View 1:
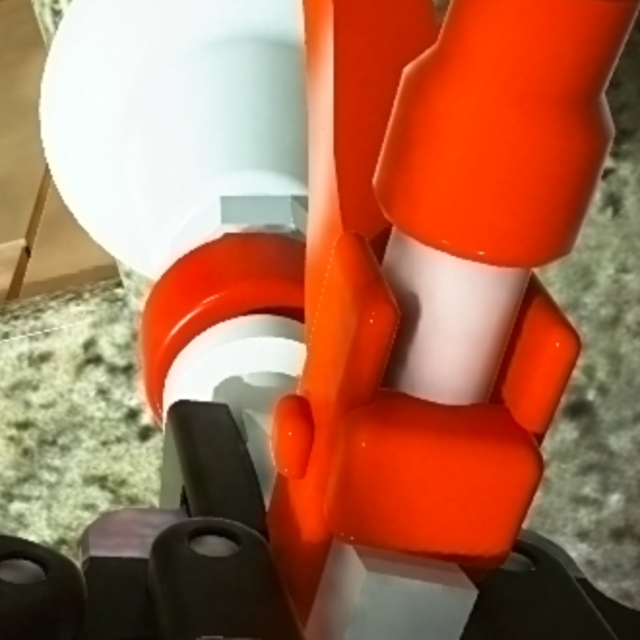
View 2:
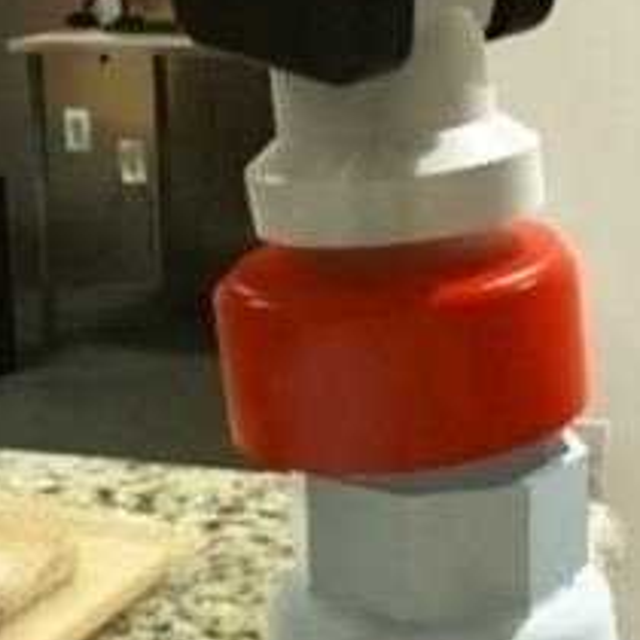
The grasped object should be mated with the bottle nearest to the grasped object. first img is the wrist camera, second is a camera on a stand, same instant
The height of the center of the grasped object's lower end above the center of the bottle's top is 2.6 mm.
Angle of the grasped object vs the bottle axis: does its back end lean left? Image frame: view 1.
no
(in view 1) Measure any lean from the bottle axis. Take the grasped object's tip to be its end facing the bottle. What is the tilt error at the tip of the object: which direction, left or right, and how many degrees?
Left, 4°
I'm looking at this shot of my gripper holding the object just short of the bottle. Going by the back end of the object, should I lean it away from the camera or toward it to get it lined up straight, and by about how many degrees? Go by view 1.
Toward the camera, 4°
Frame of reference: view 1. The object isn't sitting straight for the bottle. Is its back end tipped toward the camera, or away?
Away
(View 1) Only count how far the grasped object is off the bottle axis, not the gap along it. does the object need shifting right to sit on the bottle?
yes
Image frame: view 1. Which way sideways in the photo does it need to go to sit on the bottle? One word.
right
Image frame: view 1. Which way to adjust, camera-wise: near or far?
Near.
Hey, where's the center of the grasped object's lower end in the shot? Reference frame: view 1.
(249, 328)
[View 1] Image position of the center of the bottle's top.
(255, 301)
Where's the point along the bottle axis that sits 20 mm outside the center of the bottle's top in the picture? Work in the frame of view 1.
(260, 366)
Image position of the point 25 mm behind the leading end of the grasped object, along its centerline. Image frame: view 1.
(268, 425)
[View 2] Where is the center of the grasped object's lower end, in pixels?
(411, 408)
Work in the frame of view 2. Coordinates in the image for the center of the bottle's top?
(437, 444)
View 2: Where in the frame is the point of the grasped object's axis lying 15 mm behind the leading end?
(393, 251)
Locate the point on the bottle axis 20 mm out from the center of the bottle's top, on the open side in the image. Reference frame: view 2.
(434, 229)
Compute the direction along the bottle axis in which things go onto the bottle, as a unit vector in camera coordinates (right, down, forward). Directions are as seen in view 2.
[0.00, 0.98, 0.22]
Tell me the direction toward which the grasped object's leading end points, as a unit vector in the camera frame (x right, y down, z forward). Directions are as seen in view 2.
[0.10, 0.96, 0.25]
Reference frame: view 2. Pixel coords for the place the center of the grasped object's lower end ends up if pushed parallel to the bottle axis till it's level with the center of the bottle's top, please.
(412, 435)
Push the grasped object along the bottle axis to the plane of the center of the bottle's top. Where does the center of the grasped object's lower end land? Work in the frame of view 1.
(248, 320)
